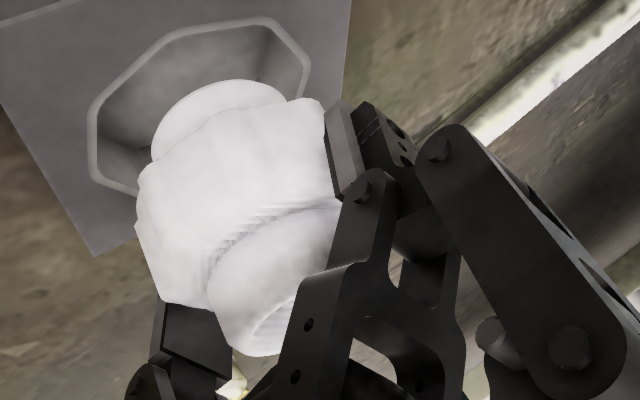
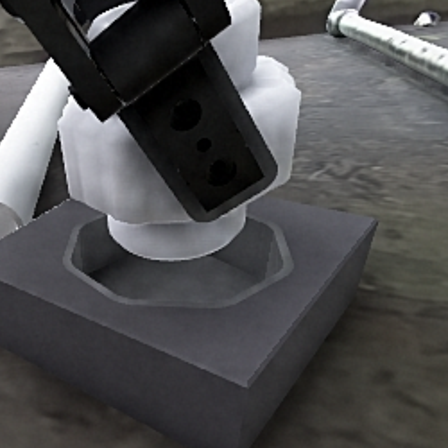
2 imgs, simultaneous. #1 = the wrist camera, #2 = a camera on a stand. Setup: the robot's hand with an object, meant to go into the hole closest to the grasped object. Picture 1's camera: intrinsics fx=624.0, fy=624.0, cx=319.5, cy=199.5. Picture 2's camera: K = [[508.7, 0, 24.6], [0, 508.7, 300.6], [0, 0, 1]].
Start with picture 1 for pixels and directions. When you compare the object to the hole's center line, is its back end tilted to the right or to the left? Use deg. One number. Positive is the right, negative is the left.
-5
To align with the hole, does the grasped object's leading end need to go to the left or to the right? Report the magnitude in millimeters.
left, 1.8 mm
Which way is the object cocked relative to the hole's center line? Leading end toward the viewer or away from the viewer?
away
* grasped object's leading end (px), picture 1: (219, 128)
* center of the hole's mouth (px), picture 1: (205, 118)
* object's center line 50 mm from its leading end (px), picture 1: (287, 266)
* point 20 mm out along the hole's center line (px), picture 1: (235, 165)
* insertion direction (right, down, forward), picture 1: [-0.52, -0.74, 0.42]
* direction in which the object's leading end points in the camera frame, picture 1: [-0.43, -0.77, 0.47]
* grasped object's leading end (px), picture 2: (174, 226)
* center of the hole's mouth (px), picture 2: (171, 244)
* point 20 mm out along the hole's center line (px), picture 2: (174, 188)
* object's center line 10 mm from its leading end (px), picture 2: (173, 199)
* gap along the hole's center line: 6.0 mm
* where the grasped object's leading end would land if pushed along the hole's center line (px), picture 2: (173, 242)
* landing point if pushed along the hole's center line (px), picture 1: (210, 115)
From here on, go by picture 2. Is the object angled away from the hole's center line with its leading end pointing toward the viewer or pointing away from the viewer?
away
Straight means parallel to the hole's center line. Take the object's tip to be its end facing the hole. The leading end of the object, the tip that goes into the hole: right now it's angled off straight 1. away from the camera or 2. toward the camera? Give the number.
1
